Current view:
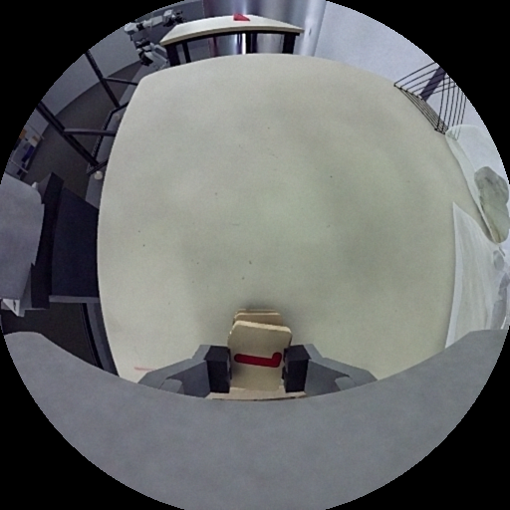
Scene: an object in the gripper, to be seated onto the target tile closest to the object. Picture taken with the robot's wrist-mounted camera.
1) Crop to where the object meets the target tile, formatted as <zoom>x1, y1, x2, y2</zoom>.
<zoom>180, 300, 310, 430</zoom>
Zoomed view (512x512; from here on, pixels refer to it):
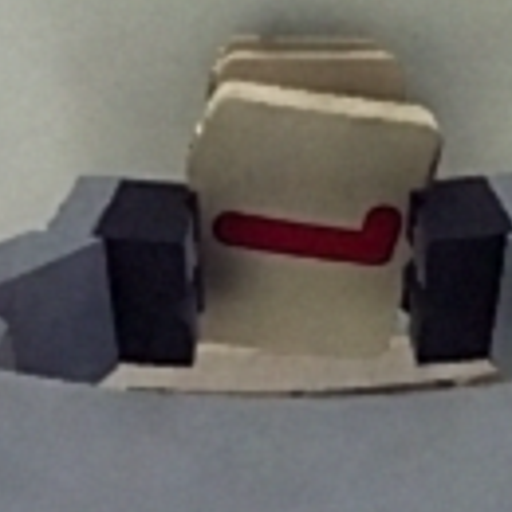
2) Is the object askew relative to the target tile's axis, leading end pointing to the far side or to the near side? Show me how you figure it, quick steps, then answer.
Leading end at (296, 220)
10 mm back along its center line: (297, 263)
If it were straight, that would be at (298, 250)
The difference has a component of 13.2 px to the far side
At about 7.8 px/mm, that's 13.2 / 7.8 = 1.7 mm
Its back end leans asin(1.7 / 10) = 10° that way, so its leading end points to the near side
=> Near side
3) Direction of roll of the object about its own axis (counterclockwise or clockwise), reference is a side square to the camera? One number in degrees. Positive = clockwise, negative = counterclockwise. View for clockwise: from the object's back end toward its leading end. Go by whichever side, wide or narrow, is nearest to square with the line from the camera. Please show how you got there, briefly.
Across its leading end, its midline runs from (183, 202) to (407, 232)
Square to the camera, that would run from (182, 219) to (410, 215)
So it's rolled about 11° clockwise
=> +11
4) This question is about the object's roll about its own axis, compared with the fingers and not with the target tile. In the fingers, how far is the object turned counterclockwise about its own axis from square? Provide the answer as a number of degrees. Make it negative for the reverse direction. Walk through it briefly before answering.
Across its leading end, its midline runs from (183, 202) to (407, 232)
Square in the fingers, that would run from (182, 217) to (410, 217)
So it's rolled about 9° clockwise
=> -9
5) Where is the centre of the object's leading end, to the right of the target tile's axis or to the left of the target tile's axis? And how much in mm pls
1.7 mm left
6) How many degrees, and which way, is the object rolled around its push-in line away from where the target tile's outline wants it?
9° clockwise.
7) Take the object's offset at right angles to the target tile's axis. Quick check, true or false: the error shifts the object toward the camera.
False
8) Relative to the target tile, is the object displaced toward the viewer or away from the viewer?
Away from the viewer
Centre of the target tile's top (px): (306, 177)
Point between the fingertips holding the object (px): (302, 226)
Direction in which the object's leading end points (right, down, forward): [-0.01, 0.03, 1.00]
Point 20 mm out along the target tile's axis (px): (311, 224)
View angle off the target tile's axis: 17°
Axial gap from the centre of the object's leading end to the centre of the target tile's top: 13.9 mm
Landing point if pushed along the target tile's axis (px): (294, 188)
